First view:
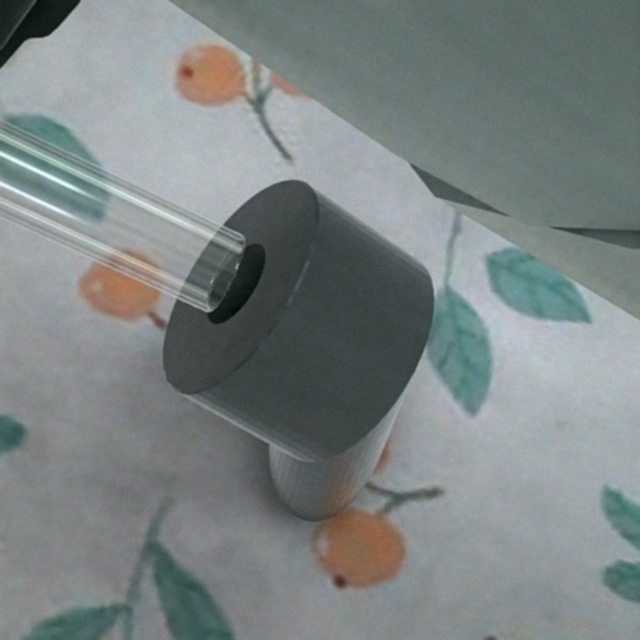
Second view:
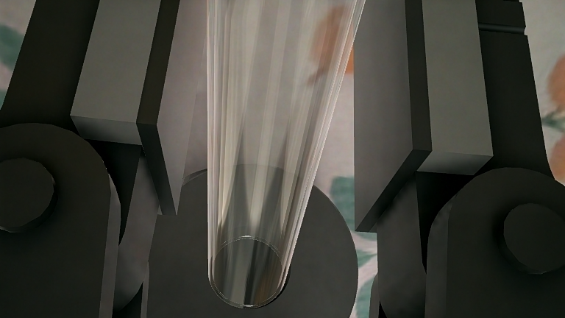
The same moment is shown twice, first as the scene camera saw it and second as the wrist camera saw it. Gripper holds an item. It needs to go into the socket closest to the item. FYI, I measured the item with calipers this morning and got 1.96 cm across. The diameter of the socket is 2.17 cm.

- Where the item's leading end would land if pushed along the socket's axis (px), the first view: x=240, y=283
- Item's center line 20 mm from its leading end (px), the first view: x=148, y=237
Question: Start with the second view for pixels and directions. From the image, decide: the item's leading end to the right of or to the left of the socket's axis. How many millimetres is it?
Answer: 0.7 mm left
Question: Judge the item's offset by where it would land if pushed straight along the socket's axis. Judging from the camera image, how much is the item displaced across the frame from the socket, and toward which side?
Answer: 0.7 mm toward the left
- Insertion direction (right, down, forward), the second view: [-0.09, 0.35, 0.93]
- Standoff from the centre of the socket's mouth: 4.3 mm
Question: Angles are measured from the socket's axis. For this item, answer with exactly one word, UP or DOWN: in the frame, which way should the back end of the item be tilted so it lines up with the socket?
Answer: DOWN
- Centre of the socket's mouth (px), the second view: x=249, y=266
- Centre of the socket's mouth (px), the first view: x=235, y=283
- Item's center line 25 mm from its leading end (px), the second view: x=253, y=225
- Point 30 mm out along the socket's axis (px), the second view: x=255, y=240
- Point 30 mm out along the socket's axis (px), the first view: x=132, y=218
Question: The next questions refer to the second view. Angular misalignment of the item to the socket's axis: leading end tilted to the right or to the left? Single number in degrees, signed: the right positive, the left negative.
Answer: -1
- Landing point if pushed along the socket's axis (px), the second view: x=246, y=274
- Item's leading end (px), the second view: x=247, y=271
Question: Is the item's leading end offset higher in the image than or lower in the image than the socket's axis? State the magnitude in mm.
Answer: 2.0 mm lower
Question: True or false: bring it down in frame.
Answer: False
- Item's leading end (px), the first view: x=225, y=274
